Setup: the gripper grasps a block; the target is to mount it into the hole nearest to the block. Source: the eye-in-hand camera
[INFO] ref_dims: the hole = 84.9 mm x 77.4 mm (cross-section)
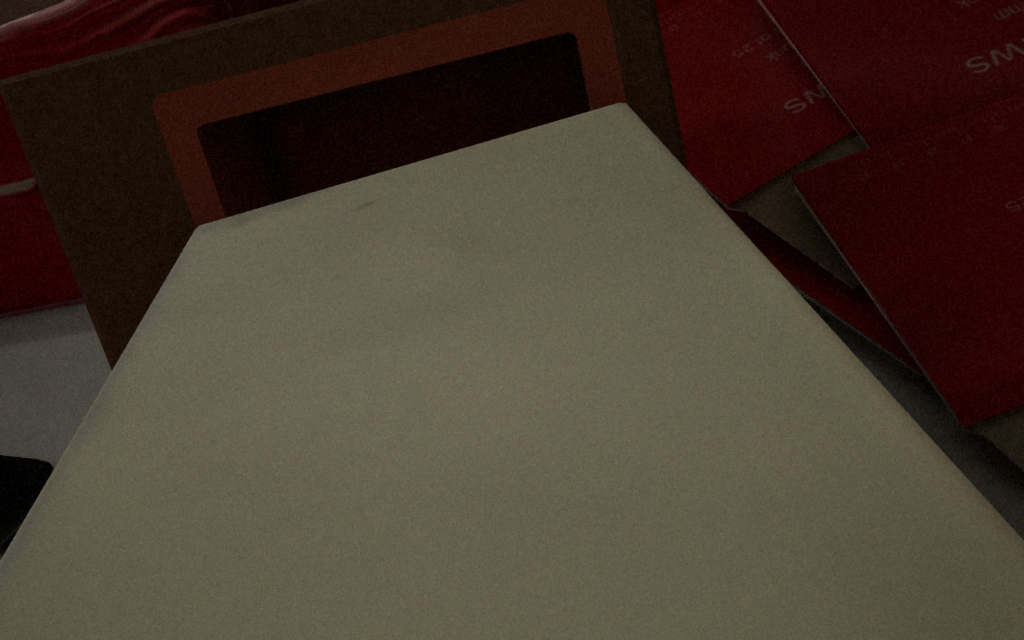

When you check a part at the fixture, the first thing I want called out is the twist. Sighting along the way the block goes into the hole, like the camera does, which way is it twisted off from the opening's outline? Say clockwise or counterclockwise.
counterclockwise

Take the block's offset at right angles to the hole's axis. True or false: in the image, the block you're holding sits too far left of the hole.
False

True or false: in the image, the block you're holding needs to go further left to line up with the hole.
True

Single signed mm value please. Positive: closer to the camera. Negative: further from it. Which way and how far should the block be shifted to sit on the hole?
6.2

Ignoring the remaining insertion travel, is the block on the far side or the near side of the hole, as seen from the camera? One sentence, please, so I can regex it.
It is on the far side.

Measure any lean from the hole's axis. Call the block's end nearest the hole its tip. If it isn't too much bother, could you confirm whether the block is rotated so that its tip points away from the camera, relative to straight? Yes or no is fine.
No

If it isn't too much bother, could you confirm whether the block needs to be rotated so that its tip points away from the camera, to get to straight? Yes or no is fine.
Yes

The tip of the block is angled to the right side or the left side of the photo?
It is angled to the left side.
